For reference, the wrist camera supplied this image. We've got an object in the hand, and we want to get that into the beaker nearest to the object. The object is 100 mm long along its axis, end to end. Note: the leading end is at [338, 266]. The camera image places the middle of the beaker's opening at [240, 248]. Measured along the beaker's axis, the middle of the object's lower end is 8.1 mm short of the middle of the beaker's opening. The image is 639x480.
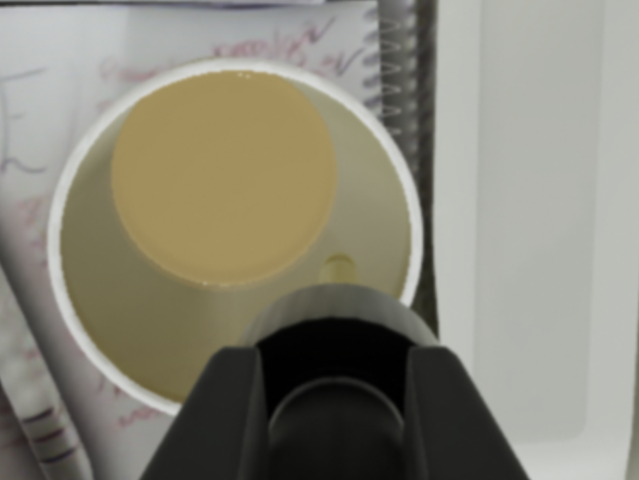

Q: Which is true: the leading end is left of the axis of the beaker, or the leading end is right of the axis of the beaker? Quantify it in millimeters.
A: right, 16 mm

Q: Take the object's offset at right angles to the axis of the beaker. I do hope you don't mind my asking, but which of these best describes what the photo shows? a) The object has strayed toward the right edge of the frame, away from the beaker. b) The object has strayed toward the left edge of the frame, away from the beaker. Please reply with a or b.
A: a

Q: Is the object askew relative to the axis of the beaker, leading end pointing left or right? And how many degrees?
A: right, 9°

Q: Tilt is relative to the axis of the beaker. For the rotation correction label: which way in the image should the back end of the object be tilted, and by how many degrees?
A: Right, 9°

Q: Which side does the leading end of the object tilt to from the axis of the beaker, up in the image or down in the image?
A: down

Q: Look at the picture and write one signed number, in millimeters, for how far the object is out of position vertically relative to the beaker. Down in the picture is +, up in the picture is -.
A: +2 mm

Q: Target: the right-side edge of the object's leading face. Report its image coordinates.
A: [355, 266]

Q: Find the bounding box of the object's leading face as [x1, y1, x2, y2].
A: [322, 250, 355, 282]

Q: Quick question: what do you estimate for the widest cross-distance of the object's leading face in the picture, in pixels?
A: 33 px

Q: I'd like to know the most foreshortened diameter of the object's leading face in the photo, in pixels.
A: 32 px

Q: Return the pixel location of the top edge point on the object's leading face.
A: [339, 250]

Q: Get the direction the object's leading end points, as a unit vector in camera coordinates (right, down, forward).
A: [0.03, -0.14, 0.99]

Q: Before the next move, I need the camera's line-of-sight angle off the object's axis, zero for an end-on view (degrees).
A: 12°

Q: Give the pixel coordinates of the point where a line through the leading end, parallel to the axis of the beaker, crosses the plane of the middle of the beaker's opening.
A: [332, 255]
